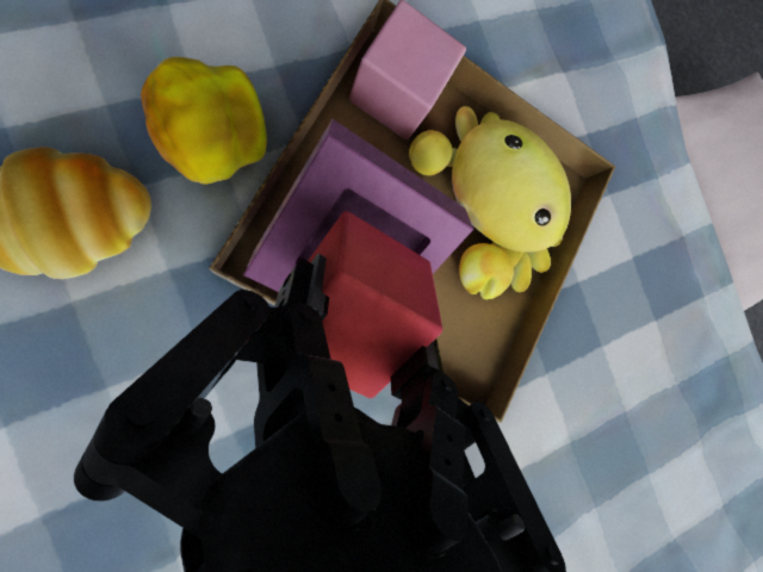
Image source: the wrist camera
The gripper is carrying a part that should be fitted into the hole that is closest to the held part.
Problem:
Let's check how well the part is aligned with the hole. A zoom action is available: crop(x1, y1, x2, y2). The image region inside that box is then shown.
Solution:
crop(210, 150, 490, 430)
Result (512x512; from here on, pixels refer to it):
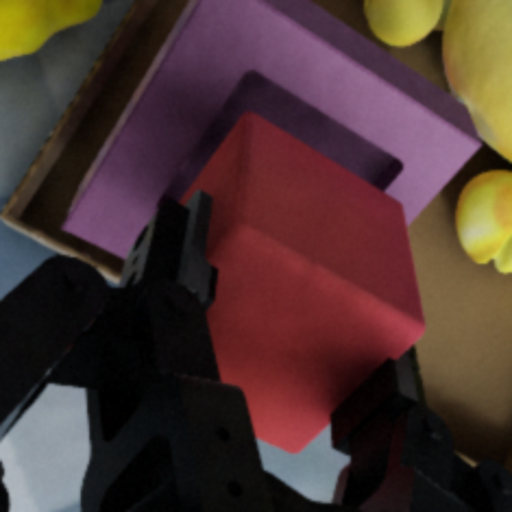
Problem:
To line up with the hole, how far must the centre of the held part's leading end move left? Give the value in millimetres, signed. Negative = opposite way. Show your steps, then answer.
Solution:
Leading end at (274, 223), hole at (278, 187)
Gap along the axis ≈ 12.3 mm
Pushed straight in, it lands at (275, 198)
Its miss has a component of 1.6 px left
Scale that way ≈ 3.57 px/mm
Offset = 1.6 / 3.57 = 0.4 mm
Answer: -0.4
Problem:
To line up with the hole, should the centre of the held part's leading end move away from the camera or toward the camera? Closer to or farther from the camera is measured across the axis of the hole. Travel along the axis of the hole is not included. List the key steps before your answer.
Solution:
Leading end at (274, 223), hole at (278, 187)
Gap along the axis ≈ 12.3 mm
Pushed straight in, it lands at (275, 198)
Its miss has a component of 11.3 px away from the camera
Scale that way ≈ 3.03 px/mm
Offset = 11.3 / 3.03 = 3.7 mm
Answer: Toward
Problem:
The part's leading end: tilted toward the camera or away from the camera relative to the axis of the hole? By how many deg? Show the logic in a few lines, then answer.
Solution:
If it were straight, the part would be seen about 34° from end-on
It's seen about 35° from end-on
Its back end leans 35 - 34 = 1° away from the camera, so its leading end points toward the camera
Answer: Toward, 1°
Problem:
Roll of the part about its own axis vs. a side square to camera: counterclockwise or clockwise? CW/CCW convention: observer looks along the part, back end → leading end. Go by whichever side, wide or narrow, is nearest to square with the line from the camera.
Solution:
Clockwise
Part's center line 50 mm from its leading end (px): (271, 353)
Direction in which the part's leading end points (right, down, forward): [-0.02, -0.59, 0.80]
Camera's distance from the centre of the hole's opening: 21.9 cm
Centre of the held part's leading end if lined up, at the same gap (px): (276, 211)
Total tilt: 1°
